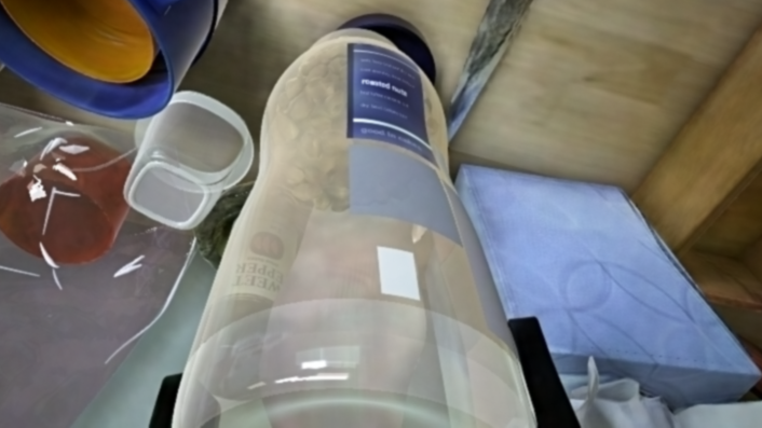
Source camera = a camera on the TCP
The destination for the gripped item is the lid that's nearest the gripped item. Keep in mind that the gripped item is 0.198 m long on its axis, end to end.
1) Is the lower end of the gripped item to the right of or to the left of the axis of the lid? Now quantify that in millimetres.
13.2 mm left
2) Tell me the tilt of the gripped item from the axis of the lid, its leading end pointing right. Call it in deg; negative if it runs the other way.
0
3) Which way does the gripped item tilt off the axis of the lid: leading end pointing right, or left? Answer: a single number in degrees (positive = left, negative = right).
0
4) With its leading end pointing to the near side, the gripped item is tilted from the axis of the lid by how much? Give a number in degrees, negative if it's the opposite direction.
0
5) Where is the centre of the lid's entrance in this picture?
(376, 78)
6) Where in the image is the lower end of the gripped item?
(353, 79)
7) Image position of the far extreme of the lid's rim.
(378, 125)
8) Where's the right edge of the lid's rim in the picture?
(432, 75)
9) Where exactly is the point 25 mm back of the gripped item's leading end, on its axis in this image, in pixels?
(353, 101)
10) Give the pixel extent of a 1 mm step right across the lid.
1.8
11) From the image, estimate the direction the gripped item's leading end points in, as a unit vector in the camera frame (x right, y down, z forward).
[0.04, -0.51, 0.86]
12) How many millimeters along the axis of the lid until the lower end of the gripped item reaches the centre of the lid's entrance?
2.3 mm
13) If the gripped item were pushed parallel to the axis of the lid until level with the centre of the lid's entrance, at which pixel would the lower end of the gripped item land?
(353, 78)
